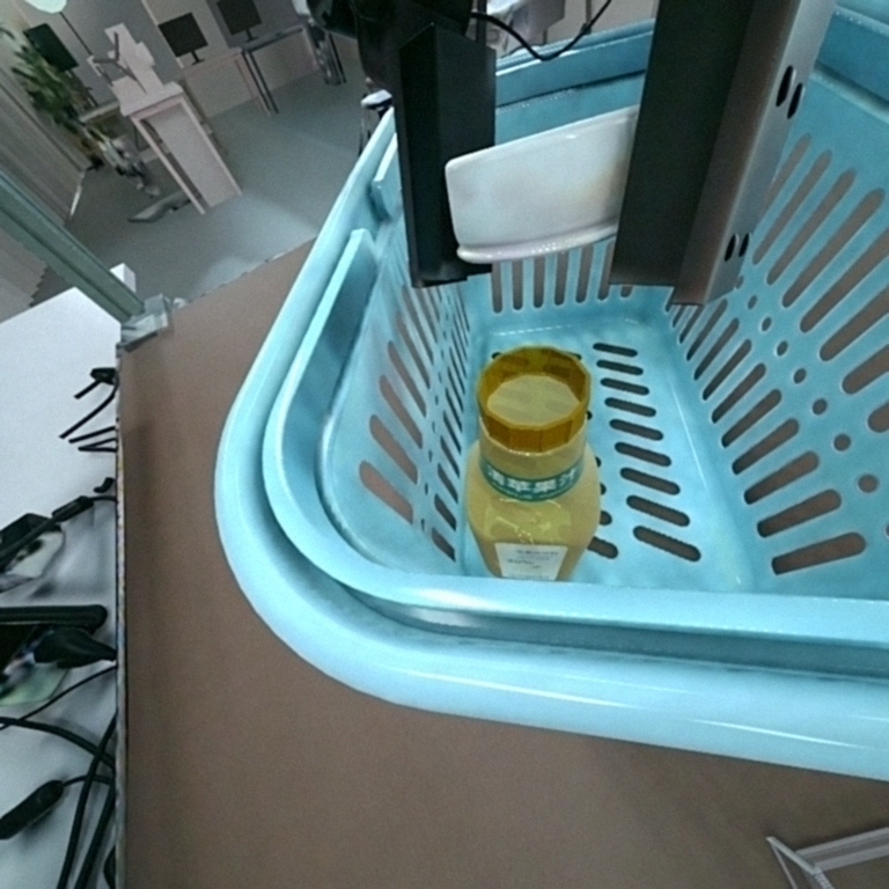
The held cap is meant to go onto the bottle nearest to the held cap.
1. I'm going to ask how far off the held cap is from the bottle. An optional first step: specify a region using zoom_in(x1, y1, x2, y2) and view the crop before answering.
zoom_in(350, 100, 760, 510)
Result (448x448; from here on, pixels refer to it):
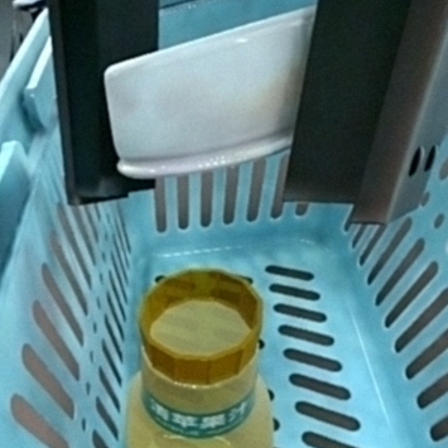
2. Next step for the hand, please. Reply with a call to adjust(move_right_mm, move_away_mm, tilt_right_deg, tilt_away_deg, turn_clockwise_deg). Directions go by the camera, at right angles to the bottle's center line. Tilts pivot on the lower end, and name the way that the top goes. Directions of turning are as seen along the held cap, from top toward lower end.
adjust(-1.2, -13.8, 5, -17, 0)
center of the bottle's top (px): (198, 310)
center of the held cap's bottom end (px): (210, 147)
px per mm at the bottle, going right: 3.8
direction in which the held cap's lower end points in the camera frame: [0.22, 0.74, 0.63]
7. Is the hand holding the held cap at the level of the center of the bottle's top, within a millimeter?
no
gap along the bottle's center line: 35 mm
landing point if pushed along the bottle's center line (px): (204, 273)
